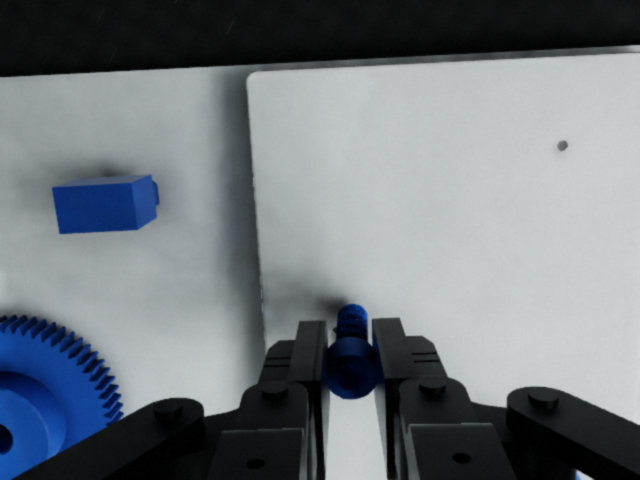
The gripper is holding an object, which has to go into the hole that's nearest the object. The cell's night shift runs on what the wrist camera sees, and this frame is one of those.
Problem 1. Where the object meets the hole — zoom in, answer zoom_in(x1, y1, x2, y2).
zoom_in(270, 200, 450, 380)
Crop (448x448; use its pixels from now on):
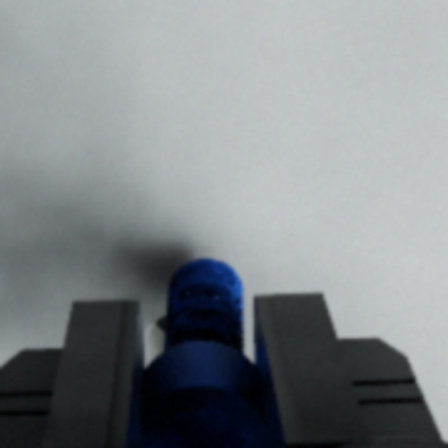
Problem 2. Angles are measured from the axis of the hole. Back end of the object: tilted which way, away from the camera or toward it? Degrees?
Away from the camera, 9.7°
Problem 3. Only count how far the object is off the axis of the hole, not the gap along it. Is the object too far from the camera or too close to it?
Too close to the camera, by 9 mm.
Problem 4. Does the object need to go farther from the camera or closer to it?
Farther from the camera, by 9 mm.
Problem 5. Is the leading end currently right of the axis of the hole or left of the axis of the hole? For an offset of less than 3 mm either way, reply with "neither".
neither
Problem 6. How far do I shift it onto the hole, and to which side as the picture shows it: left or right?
2 mm to the left
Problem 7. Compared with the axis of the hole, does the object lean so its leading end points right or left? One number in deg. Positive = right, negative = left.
-0.6
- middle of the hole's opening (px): (183, 349)
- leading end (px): (205, 289)
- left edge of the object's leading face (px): (167, 287)
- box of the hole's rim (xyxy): [144, 312, 222, 385]
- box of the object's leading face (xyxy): [167, 256, 243, 322]
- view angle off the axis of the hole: 22.9°
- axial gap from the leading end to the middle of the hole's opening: 4 mm
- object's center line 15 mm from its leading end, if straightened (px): (203, 342)
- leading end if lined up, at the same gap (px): (182, 362)
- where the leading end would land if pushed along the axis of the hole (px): (205, 278)
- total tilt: 9.7°
